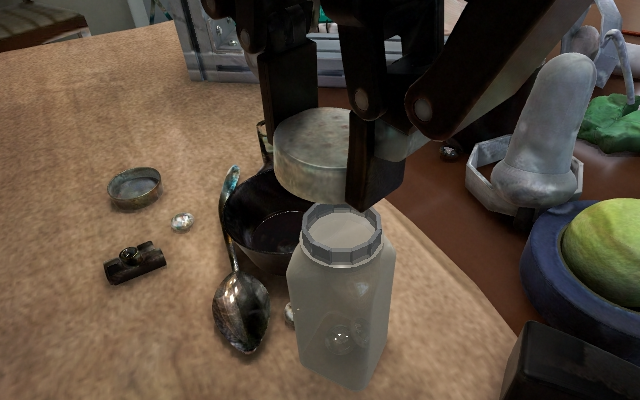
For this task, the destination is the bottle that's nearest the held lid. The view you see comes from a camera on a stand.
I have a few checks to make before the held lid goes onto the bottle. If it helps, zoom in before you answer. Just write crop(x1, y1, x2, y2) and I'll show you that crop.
crop(240, 90, 450, 300)
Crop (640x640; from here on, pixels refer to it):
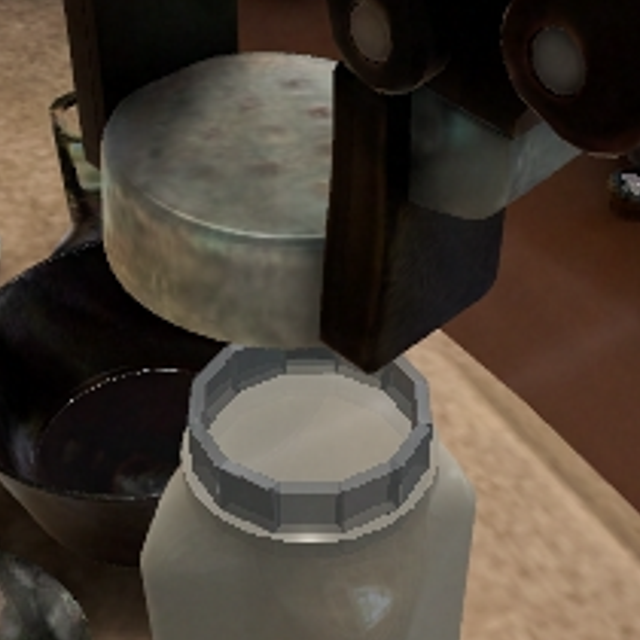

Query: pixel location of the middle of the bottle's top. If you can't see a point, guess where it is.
x=308, y=402

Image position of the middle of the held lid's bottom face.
x=270, y=244

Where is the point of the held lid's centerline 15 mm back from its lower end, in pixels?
x=279, y=140

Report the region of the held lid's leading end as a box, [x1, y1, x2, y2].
[103, 154, 435, 354]

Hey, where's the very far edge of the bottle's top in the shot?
x=305, y=323

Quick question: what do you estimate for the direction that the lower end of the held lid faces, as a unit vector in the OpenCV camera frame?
[-0.05, 0.75, 0.66]

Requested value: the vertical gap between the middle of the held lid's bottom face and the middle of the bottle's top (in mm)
32.7 mm

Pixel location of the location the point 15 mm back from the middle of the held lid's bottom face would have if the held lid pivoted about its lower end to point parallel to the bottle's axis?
x=266, y=140

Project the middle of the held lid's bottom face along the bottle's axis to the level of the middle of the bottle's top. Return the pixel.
x=277, y=432

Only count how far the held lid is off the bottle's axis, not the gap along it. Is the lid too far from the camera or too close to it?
Too close to the camera, by 6.0 mm.

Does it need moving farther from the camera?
Yes.
